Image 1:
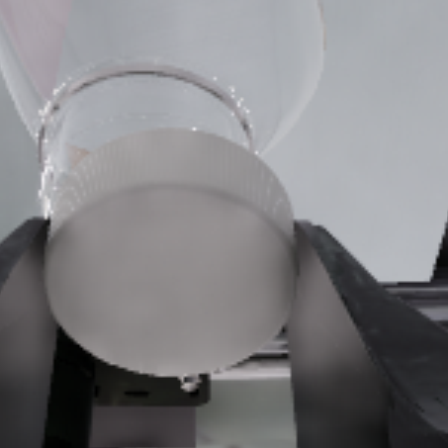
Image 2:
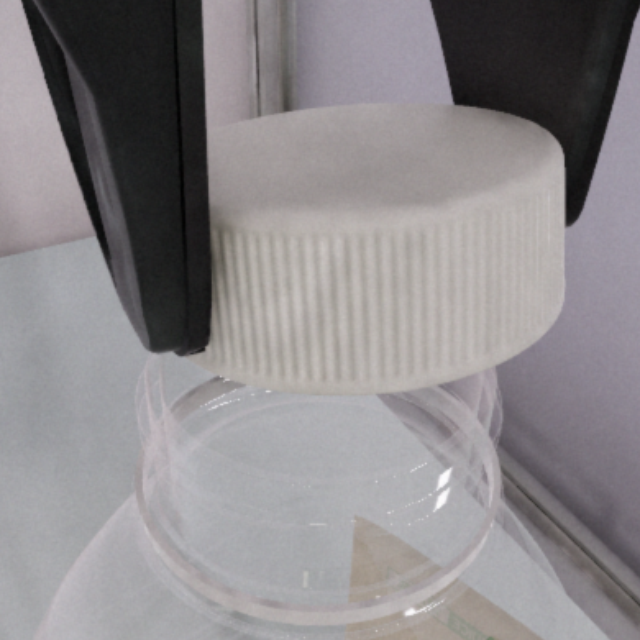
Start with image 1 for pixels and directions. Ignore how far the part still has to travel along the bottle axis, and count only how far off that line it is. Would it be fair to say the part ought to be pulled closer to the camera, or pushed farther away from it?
pushed
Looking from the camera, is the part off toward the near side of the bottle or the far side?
Near side
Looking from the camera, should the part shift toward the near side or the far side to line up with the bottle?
Far side
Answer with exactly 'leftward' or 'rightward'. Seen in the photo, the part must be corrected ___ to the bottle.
leftward
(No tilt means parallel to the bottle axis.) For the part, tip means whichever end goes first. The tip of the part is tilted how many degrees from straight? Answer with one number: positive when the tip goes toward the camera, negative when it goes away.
-9°
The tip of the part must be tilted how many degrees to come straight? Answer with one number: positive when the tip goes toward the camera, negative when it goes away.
+9°
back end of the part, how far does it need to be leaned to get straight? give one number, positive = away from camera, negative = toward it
+9°
